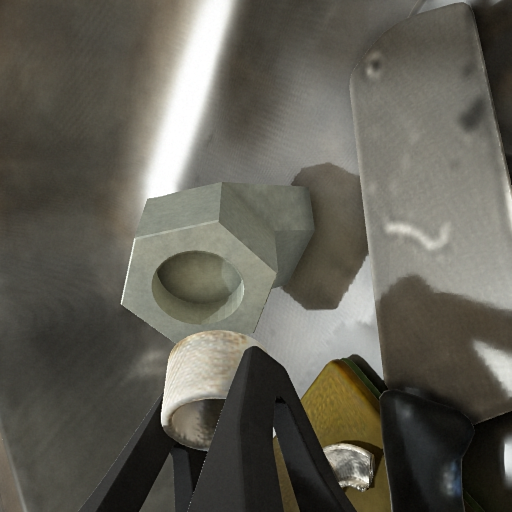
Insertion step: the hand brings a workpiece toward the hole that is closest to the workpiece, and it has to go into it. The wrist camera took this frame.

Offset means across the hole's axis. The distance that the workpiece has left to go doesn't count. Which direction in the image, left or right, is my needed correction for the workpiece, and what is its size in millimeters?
Left, 8.8 mm
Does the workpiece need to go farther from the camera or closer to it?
Farther from the camera, by 2.7 mm.
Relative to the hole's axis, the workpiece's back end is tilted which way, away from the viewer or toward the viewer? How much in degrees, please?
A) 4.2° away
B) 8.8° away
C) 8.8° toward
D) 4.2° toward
B
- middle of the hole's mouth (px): (197, 289)
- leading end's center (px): (219, 361)
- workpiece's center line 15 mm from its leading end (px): (217, 407)
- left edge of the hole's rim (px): (151, 285)
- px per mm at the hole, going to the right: 2.9
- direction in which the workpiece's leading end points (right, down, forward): [-0.02, -0.67, 0.74]
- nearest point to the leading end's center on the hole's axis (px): (188, 366)
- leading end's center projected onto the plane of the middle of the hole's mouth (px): (223, 285)
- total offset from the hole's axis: 9.2 mm
